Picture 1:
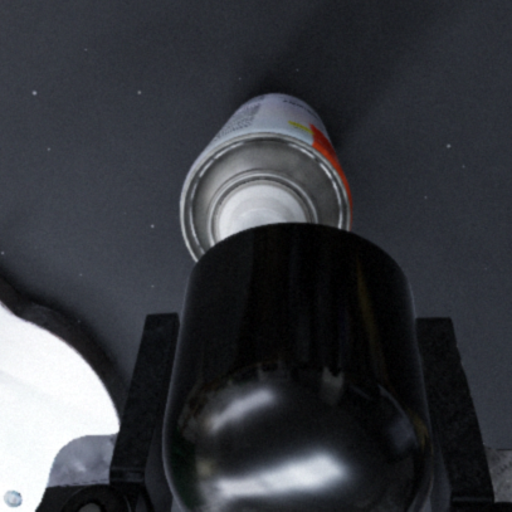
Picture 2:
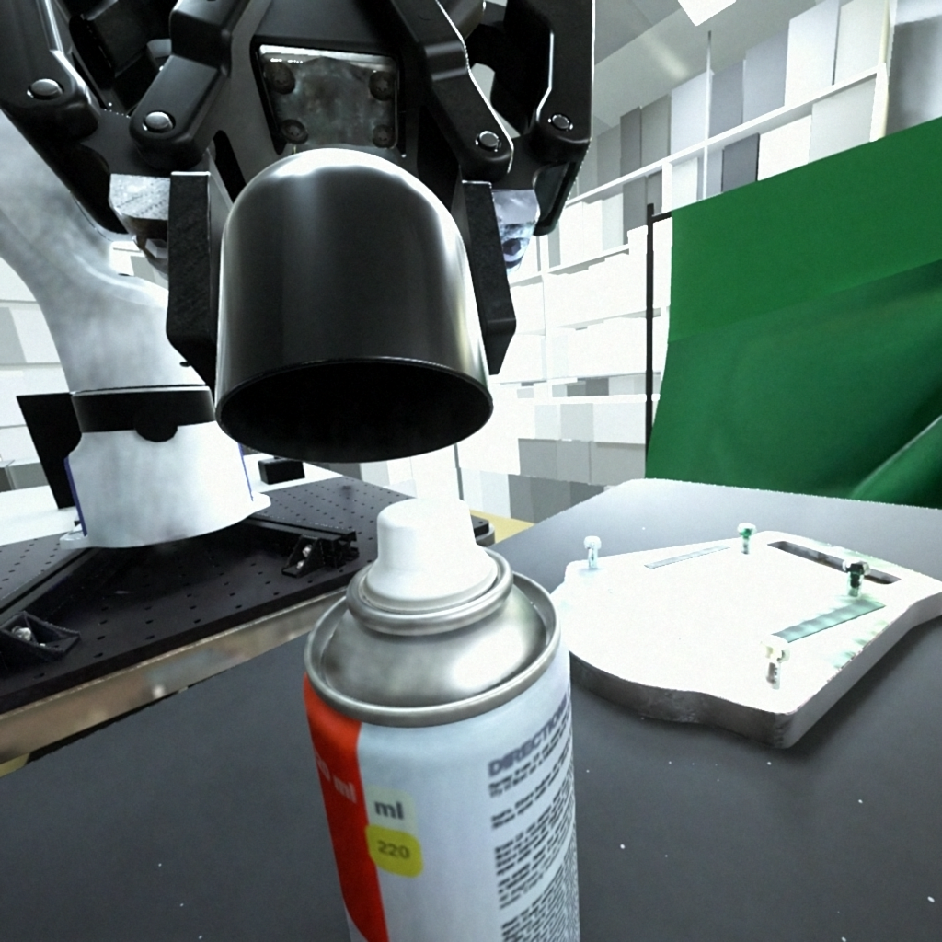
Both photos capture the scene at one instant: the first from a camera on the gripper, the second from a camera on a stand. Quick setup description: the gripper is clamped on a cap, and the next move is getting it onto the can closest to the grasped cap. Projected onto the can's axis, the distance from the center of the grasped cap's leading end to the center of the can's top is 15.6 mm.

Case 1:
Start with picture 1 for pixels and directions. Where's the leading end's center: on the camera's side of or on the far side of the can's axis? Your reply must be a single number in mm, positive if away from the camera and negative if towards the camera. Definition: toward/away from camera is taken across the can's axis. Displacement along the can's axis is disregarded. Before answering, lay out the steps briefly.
Picture 1: leading end at (297, 305), can at (260, 241)
Picture 2: leading end at (366, 426), can at (422, 507)
Let g be the gap along the axis, d the offset away from picture 1's camera, and s the offset to the right in picture 1
s ≈ 9.7 mm
In picture 1 it looks 13.5 mm out along the axis: 0.3 g + 0.95 d - 0.09 s = 13.5
In picture 2 it looks 17.9 mm out along the axis: 0.96 g + 0.28 d + 0.01 s = 17.9
Solving: g = 15.6 mm, d = 10.2 mm
=> +10.2
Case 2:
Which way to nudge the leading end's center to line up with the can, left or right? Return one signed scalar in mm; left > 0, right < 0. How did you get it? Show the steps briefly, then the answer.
Leading end at (297, 305), can at (260, 241)
Gap along the axis ≈ 15.6 mm
Pushed straight on, it lands at (296, 281)
Its miss has a component of 37.5 px right
Scale that way ≈ 3.88 px/mm
Offset = 37.5 / 3.88 = 9.7 mm
=> +9.7
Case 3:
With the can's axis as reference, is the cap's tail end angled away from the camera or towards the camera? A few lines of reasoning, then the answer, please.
If it were straight, the cap would be seen about 23° from end-on
It's seen about 49° from end-on
Its tail end leans 49 - 23 = 26° away from the camera, so its leading end points towards the camera
=> Away
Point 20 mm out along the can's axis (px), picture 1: (256, 268)
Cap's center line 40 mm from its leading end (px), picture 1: (294, 473)
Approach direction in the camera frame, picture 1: [0.10, -0.16, 0.98]
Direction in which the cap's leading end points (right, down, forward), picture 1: [0.10, -0.58, 0.81]
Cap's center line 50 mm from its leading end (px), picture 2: (350, 227)
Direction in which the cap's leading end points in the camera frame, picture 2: [0.13, 0.96, -0.24]
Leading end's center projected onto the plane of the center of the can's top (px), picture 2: (376, 499)
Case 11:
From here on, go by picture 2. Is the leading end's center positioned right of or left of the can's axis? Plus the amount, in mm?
Left, 8.8 mm
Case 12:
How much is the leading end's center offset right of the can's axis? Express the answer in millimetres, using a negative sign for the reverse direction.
-8.8
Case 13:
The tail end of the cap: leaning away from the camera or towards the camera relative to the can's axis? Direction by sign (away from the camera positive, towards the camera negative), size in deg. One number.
+26
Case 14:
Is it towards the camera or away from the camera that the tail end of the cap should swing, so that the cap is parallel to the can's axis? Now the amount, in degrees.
Towards, 26°
